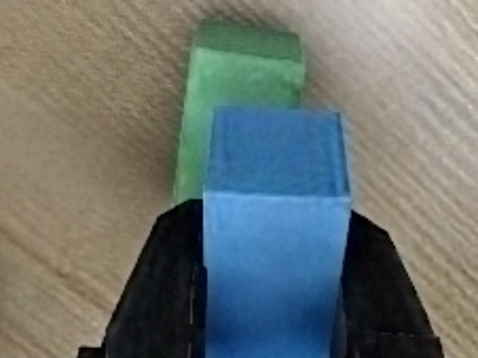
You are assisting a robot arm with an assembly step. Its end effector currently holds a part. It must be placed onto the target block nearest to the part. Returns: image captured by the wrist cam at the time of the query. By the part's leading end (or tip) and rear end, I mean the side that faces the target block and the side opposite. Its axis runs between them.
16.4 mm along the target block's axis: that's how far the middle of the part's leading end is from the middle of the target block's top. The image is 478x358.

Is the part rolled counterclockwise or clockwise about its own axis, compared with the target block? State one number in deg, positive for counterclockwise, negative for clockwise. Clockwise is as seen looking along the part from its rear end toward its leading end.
5
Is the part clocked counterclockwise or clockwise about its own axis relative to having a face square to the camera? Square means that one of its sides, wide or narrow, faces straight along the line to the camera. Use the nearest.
clockwise
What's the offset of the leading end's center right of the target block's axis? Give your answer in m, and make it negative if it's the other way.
0.0091
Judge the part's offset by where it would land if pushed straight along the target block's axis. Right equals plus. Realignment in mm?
-9.1 mm
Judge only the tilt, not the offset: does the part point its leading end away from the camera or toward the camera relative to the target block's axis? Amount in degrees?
toward, 15°
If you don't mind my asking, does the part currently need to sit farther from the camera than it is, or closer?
closer
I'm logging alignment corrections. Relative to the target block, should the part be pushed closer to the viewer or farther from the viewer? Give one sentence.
It should be pushed closer to the viewer.
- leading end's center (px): (269, 207)
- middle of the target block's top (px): (233, 161)
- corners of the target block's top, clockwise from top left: (191, 45), (308, 62), (273, 268), (163, 254)
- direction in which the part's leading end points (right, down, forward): [0.01, -0.48, 0.88]
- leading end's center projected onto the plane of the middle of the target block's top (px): (268, 176)
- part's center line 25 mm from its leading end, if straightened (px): (270, 265)
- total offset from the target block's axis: 0.0100 m
